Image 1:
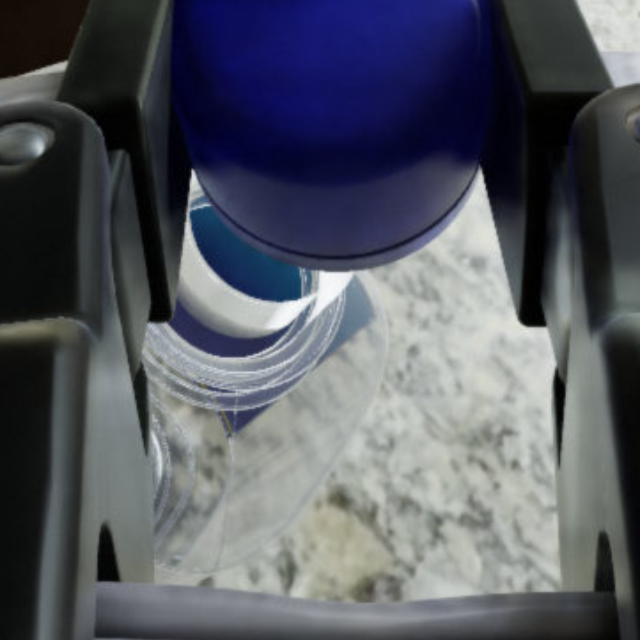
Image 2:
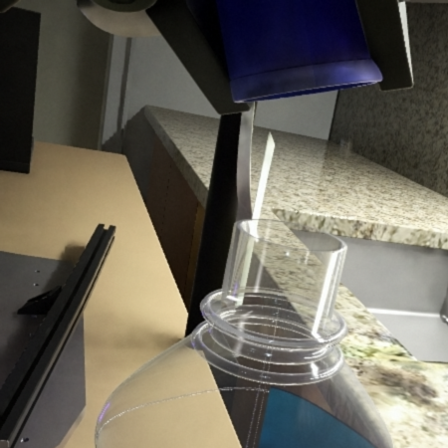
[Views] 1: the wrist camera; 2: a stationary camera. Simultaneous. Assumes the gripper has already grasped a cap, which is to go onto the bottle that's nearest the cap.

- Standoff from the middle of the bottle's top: 30.6 mm
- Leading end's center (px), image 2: (308, 91)
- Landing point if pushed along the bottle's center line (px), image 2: (281, 235)
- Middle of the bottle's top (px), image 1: (270, 219)
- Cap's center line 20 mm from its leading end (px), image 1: (324, 33)
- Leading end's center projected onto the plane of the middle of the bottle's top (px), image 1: (258, 235)
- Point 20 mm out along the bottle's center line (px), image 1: (317, 154)

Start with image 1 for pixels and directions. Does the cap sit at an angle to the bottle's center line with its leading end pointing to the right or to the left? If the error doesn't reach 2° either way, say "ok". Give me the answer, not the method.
Right

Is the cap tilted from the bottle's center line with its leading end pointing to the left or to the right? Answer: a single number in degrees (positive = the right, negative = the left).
21
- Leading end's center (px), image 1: (334, 131)
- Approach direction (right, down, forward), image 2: [-0.22, 0.94, 0.27]

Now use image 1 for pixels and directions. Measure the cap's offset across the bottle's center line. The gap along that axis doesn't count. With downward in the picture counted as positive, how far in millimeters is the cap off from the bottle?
+2.3 mm
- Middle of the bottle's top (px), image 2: (291, 234)
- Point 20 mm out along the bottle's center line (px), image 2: (309, 144)
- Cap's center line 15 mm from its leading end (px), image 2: (296, 14)
